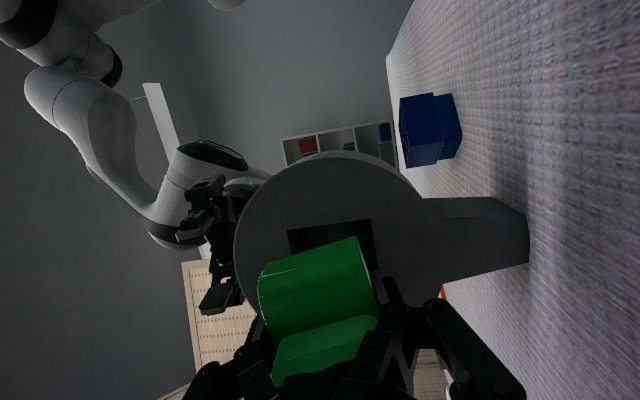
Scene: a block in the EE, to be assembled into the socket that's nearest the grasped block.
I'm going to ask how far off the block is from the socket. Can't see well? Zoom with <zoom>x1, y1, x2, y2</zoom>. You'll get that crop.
<zoom>240, 170, 470, 400</zoom>
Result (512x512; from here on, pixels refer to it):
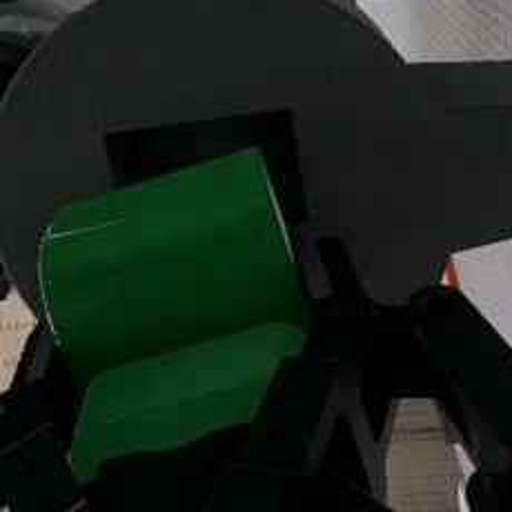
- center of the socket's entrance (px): [210, 209]
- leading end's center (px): [190, 273]
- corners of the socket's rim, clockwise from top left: [102, 133], [290, 108], [317, 283], [138, 300]
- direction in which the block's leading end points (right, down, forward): [0.05, -0.17, 0.98]
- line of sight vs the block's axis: 26 degrees
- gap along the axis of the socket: 33.7 mm
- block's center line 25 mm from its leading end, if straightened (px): [179, 322]
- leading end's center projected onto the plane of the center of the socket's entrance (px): [201, 222]
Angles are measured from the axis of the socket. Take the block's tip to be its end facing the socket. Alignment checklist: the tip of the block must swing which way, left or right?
right
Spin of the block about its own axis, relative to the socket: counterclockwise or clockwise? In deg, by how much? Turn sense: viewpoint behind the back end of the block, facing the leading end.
9 degrees counterclockwise
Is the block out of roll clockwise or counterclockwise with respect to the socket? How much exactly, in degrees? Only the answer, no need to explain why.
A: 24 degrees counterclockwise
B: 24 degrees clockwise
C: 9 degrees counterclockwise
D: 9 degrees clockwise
C
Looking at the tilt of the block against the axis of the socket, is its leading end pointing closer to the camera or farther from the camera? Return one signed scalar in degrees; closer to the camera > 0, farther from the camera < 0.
-5
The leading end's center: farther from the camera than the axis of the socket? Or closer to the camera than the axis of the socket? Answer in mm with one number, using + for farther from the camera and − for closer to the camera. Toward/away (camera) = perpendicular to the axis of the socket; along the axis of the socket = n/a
5.6
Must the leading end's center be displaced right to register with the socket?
yes
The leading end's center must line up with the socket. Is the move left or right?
right
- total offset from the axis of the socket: 6.1 mm
